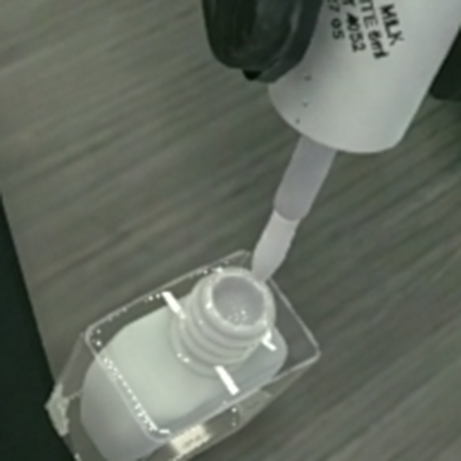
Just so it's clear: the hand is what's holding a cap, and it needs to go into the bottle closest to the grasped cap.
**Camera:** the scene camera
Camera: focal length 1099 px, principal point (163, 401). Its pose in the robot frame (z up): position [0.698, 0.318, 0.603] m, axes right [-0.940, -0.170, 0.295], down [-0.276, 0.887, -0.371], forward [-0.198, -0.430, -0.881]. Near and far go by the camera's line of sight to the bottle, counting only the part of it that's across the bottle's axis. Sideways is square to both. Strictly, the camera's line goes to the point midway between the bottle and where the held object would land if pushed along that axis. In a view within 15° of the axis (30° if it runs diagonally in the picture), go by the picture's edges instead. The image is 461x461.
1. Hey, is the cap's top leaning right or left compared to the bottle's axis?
Left
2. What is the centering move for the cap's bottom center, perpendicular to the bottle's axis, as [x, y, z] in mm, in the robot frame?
[0.2, 0.1, 0.0]
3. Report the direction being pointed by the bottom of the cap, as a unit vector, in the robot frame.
[-0.09, 0.25, -0.96]
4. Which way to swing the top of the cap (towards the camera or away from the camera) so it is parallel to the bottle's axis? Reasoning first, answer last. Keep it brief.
If it were straight, the cap would be seen about 36° from end-on
It's seen about 48° from end-on
Its top leans 48 - 36 = 12° away from the camera, so its bottom points towards the camera
Answer: Towards
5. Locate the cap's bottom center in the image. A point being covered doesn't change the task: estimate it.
(259, 276)
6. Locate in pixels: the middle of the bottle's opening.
(239, 300)
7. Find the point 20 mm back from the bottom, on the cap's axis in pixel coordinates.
(313, 155)
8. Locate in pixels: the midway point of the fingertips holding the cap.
(441, 11)
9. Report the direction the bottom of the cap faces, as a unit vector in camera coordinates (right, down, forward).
[-0.25, 0.60, 0.76]
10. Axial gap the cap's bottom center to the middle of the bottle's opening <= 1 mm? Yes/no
No
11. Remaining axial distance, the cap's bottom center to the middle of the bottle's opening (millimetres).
6.5 mm
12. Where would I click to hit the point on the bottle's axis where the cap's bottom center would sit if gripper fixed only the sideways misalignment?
(257, 276)
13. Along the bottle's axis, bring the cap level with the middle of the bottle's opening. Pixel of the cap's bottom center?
(240, 299)
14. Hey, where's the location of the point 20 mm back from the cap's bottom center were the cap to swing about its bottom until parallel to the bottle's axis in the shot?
(325, 192)
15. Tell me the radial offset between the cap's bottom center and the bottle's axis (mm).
0.2
